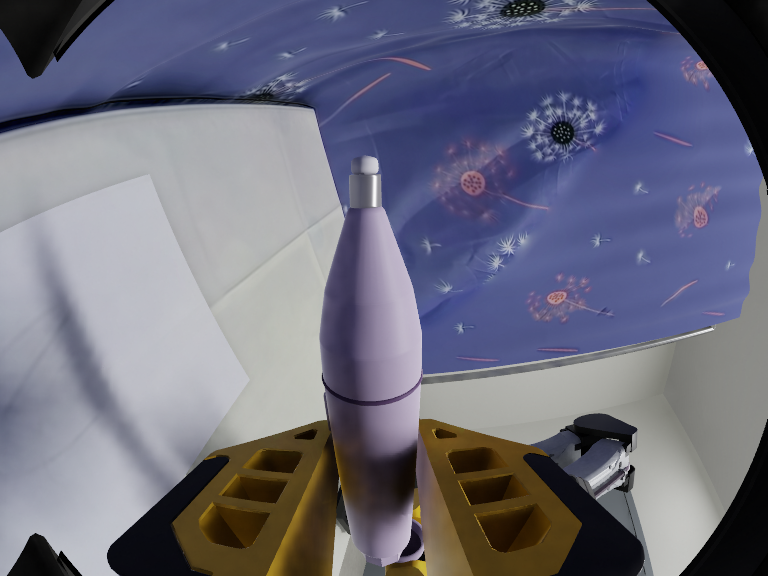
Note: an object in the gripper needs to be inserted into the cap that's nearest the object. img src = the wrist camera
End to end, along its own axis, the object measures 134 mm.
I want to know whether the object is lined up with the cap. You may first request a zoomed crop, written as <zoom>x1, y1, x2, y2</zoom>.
<zoom>320, 446, 450, 576</zoom>
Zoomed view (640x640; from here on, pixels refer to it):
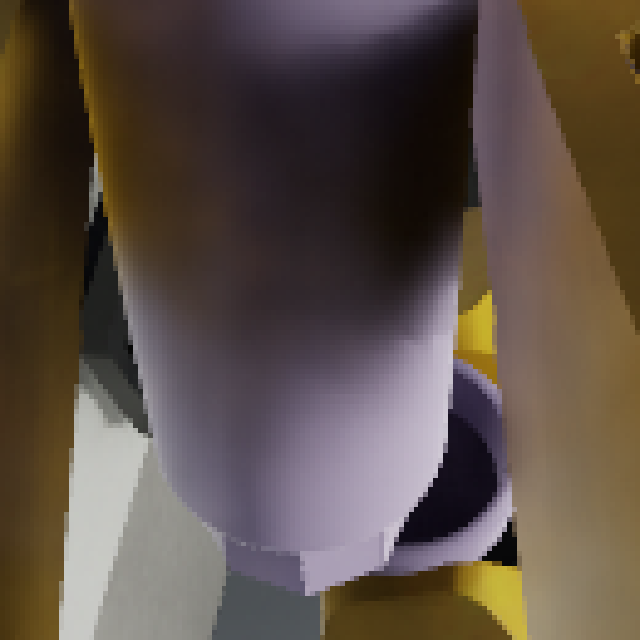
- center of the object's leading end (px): [304, 506]
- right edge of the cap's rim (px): [509, 448]

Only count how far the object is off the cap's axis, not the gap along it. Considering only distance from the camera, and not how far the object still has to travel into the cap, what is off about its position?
It is too close to the camera

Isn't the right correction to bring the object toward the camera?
No

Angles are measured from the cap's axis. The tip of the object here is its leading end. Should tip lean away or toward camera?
away

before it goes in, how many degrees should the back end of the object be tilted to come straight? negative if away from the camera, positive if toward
+9.7°
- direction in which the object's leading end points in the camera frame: [0.02, 0.94, 0.35]
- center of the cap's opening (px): [401, 450]
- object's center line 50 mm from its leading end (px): [284, 169]

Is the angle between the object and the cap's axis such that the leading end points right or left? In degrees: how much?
right, 0.5°
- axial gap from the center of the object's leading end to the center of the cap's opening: 7 mm
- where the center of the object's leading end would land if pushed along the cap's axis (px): [306, 526]
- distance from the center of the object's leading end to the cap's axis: 11 mm
